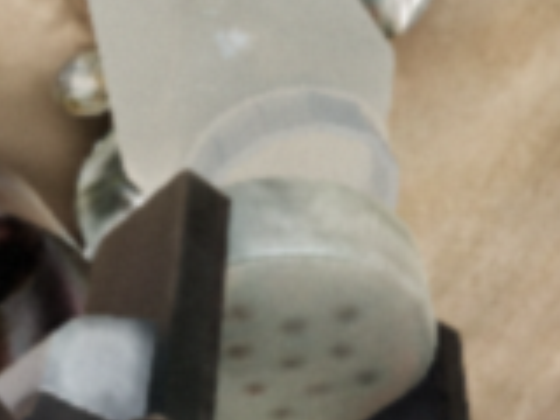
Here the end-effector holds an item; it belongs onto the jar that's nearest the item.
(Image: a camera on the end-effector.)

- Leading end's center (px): [280, 278]
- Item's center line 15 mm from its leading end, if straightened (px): [310, 355]
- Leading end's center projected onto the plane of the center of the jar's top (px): [245, 186]
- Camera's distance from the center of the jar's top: 17.1 cm
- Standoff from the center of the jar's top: 21 mm
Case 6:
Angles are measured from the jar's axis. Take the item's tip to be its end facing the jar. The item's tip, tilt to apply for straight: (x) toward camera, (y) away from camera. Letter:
x
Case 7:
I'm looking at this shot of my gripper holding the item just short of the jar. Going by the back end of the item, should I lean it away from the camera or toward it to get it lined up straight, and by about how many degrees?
Away from the camera, 4°
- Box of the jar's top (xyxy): [197, 122, 399, 285]
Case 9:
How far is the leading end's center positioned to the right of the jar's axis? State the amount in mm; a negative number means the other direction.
-7
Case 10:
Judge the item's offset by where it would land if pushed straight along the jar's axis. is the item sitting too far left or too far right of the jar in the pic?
too far left
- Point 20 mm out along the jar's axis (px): [337, 294]
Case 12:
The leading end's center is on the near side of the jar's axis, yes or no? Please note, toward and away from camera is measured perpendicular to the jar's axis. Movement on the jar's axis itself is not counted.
Yes
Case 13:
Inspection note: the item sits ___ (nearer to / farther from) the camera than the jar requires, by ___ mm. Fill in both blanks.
Nearer to, 9 mm
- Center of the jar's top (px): [300, 208]
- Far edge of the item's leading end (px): [316, 362]
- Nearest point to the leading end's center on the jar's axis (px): [339, 298]
